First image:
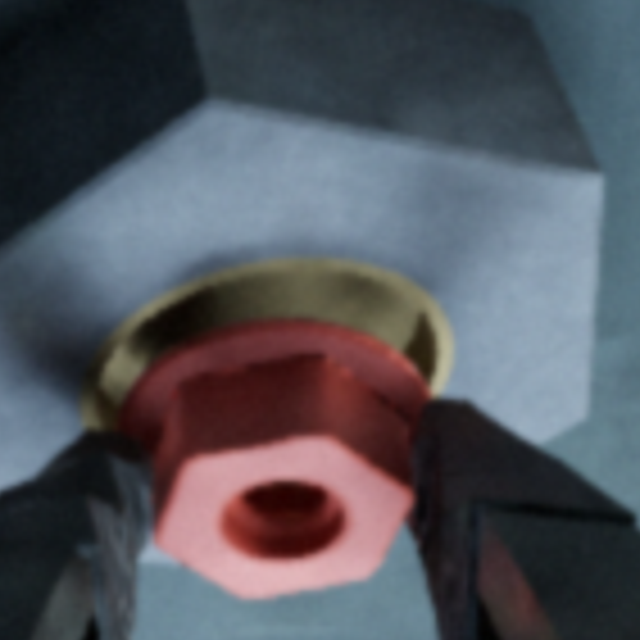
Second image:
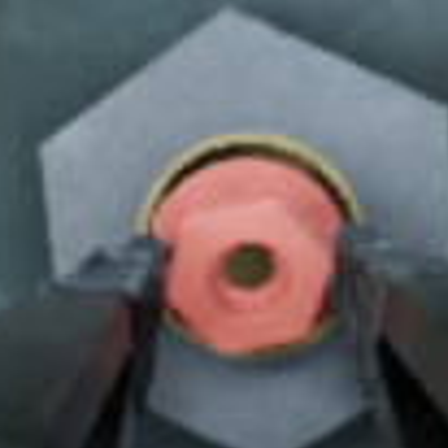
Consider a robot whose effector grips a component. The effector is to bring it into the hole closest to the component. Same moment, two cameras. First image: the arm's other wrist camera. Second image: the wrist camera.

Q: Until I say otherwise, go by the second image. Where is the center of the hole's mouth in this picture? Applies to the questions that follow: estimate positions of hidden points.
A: (250, 248)
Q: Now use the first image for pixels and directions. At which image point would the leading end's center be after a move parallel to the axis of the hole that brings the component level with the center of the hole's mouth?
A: (267, 387)
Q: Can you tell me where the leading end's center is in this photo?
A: (276, 430)
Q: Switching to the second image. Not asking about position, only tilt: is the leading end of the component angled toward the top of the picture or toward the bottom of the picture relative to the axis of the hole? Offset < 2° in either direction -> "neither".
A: up
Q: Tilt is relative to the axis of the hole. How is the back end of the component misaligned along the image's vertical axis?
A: Tilted down
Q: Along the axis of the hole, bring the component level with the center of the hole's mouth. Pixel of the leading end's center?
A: (251, 247)
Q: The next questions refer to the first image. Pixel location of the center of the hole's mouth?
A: (269, 386)
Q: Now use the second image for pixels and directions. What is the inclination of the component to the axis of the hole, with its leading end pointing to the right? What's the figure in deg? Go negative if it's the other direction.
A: -7.8
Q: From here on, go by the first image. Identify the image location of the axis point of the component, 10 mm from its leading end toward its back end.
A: (281, 501)
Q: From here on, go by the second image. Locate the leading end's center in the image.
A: (247, 254)
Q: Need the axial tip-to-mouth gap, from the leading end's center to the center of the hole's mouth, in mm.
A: 6 mm
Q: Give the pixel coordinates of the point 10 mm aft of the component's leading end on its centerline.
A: (249, 274)
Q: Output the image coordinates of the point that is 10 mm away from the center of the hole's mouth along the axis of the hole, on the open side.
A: (243, 260)
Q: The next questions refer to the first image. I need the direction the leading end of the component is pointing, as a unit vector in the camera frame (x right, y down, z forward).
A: [-0.05, -0.67, 0.74]
